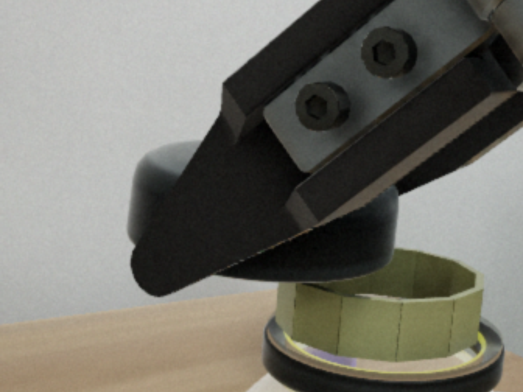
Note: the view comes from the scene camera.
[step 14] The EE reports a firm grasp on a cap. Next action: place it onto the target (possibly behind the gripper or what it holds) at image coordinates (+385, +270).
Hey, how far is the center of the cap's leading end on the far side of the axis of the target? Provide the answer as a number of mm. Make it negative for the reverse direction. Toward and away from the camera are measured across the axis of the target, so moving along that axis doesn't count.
-7.2
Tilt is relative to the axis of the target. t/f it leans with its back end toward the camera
true
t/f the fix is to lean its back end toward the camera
false
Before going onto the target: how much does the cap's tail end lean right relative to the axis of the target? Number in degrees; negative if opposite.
2
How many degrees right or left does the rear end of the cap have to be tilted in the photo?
2° left.
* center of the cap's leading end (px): (264, 241)
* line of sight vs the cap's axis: 74°
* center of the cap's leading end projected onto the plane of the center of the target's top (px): (262, 273)
